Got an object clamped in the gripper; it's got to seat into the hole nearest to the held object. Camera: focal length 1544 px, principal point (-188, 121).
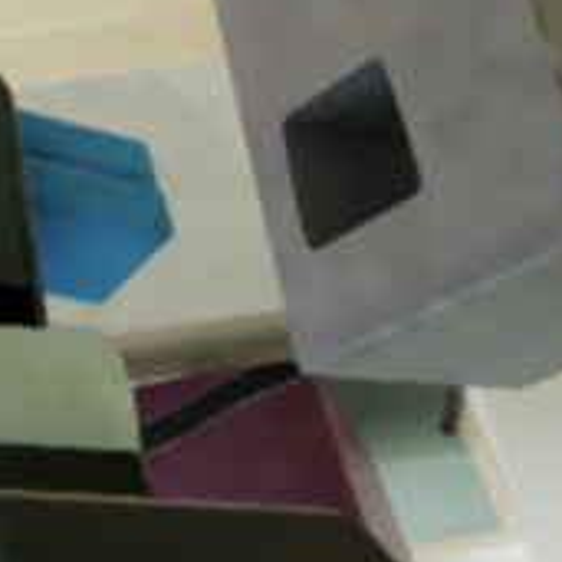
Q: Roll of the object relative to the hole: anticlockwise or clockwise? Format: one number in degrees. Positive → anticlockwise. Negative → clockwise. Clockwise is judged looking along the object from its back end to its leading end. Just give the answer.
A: 12
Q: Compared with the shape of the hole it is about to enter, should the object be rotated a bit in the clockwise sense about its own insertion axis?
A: Yes
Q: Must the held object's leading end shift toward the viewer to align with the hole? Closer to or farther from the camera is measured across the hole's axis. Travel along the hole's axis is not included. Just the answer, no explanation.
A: No
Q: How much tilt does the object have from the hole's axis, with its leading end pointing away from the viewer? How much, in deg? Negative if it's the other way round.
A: -2
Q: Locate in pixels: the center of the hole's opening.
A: (345, 154)
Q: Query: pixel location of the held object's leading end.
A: (132, 225)
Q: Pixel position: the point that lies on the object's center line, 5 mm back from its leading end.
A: (87, 214)
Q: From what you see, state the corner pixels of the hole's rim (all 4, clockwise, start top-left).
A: (276, 123), (384, 50), (424, 190), (308, 255)
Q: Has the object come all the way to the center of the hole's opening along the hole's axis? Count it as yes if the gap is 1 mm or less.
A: No
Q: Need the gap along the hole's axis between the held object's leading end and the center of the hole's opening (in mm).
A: 30.9
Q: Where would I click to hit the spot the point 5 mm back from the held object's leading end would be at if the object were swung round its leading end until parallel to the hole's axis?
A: (87, 219)
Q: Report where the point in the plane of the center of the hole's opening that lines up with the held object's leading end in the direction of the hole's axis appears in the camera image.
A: (383, 254)
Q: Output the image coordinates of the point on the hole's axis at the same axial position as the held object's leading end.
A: (102, 117)
